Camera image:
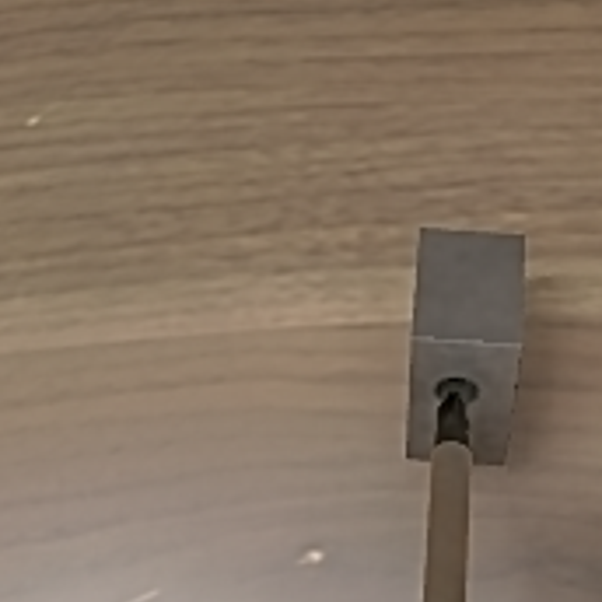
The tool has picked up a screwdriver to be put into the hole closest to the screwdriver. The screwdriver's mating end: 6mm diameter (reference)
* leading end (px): (454, 394)
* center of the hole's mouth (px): (456, 391)
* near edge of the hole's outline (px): (457, 377)
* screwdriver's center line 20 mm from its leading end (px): (449, 483)
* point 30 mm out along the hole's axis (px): (447, 550)
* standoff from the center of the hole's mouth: 0.2 mm
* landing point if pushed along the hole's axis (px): (454, 393)
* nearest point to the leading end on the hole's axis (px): (456, 392)
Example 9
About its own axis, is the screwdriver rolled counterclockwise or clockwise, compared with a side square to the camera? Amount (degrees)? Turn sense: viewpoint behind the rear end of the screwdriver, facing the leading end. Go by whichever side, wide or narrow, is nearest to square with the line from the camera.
Can't tell exactly from this view: probably between 22° clockwise and 13° counterclockwise. I'd look again from closer, or from another side.
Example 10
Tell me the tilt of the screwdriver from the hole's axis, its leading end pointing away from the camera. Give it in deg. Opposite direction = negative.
10
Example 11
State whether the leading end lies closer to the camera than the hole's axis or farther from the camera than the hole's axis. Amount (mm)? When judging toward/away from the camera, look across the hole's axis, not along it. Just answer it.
0.6 mm farther
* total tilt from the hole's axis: 10°
